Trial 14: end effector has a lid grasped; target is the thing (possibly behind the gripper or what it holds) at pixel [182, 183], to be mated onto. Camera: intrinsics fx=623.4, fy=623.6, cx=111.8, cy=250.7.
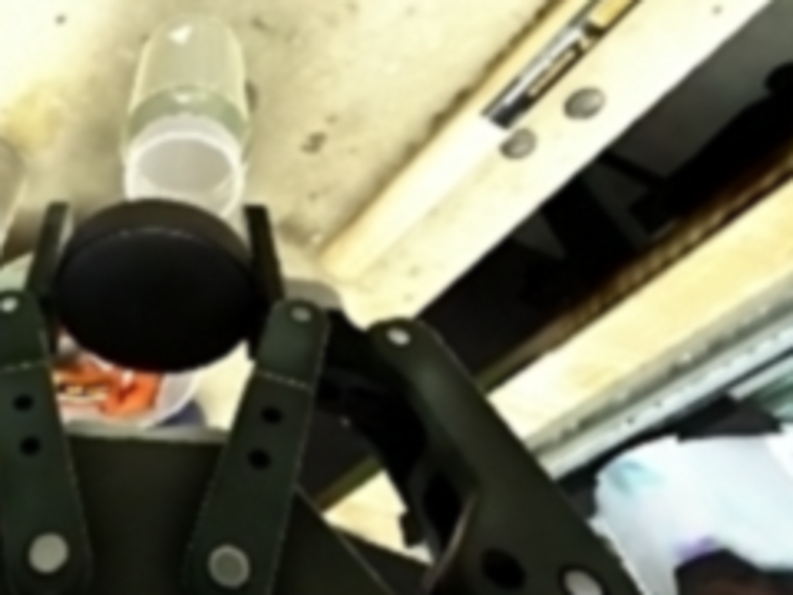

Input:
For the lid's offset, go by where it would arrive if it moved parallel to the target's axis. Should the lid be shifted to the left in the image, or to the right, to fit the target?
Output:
It should be shifted to the right.
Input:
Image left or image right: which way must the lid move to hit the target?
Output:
Image right
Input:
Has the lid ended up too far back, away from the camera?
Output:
No
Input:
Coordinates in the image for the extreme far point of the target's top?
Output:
(178, 231)
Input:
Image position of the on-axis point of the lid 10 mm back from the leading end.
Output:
(153, 305)
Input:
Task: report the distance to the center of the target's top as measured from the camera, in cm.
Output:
21.5 cm
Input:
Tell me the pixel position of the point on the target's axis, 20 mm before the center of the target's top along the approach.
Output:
(180, 219)
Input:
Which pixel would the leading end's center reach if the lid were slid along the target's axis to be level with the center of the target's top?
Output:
(168, 156)
